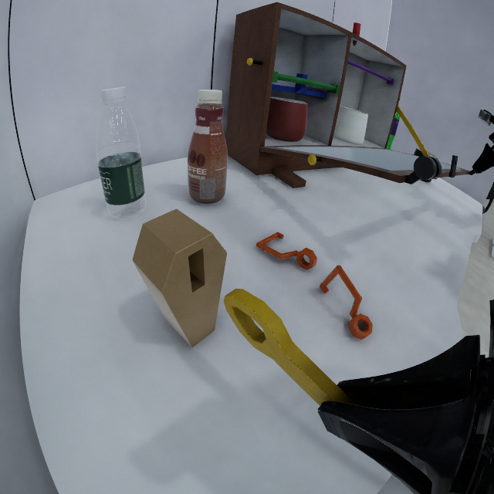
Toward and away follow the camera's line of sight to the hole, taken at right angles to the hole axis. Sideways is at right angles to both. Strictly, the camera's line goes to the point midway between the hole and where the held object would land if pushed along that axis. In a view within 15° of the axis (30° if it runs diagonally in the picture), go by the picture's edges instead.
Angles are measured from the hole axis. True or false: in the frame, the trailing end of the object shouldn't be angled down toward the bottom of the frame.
True
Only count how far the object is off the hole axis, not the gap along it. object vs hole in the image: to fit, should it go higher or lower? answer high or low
low
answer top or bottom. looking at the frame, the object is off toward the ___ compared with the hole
top
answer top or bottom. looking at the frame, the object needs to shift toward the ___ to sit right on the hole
bottom
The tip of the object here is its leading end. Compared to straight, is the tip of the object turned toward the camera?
Yes
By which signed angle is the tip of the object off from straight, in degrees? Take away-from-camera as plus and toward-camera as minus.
-9°
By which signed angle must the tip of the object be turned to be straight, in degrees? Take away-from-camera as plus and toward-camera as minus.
+9°
